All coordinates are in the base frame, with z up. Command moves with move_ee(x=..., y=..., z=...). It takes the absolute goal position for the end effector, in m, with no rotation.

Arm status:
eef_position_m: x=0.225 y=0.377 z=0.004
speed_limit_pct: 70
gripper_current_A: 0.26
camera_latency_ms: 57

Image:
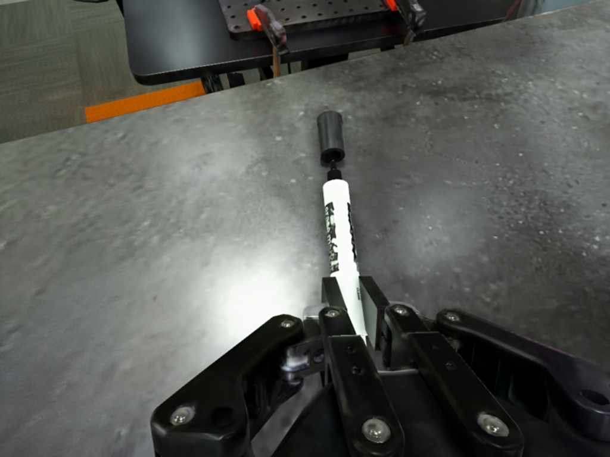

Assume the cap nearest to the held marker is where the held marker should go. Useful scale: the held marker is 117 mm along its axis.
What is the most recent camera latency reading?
57 ms

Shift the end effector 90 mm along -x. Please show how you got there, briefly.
Now at x=0.225 y=0.377 z=0.004
Move by x=-0.090 y=0.000 z=0.000
x: 0.225 - 0.090 = 0.135
y: 0.377 + 0.000 = 0.377
z: 0.004 + 0.000 = 0.004
Answer: move_ee(x=0.135, y=0.377, z=0.004)
